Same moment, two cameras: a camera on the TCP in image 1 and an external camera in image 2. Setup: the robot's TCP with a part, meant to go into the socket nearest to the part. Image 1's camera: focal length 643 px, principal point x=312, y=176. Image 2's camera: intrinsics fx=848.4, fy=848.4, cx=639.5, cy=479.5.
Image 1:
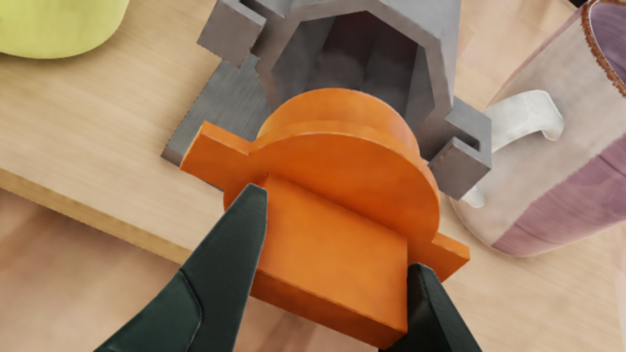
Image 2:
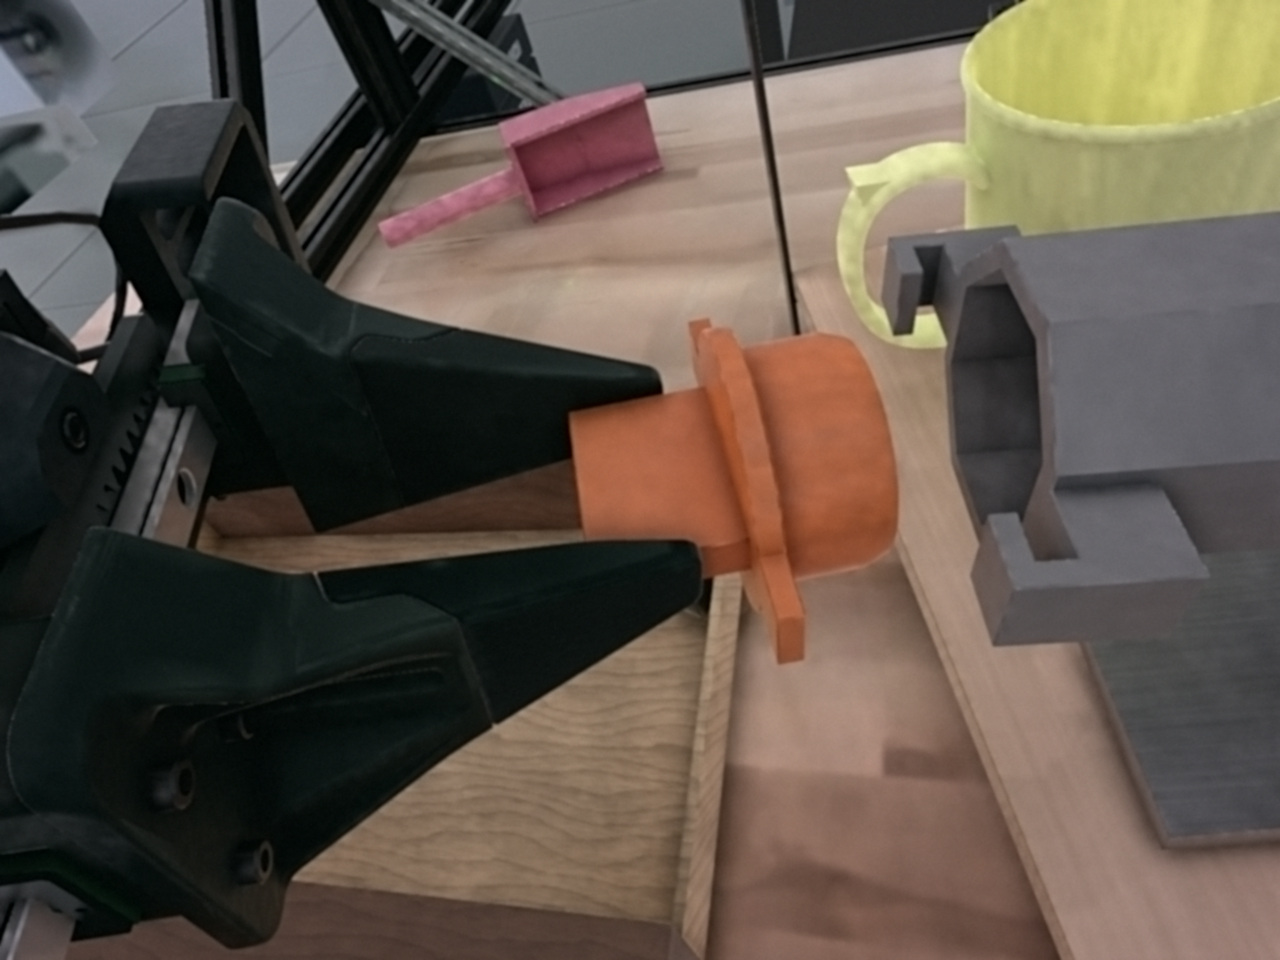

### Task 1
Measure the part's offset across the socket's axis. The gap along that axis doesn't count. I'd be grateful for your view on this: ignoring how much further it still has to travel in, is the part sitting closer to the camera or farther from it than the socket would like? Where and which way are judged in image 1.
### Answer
farther

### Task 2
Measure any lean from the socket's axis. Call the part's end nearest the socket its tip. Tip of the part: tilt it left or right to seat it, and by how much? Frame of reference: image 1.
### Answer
Right by 7°

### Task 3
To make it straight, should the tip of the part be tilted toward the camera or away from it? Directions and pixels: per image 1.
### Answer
The tip should be tilted 4° away from the camera.

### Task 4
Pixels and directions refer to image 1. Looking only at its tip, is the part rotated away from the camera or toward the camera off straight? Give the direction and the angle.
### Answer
Toward the camera, 4°

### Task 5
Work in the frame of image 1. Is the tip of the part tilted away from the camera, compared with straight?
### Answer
No
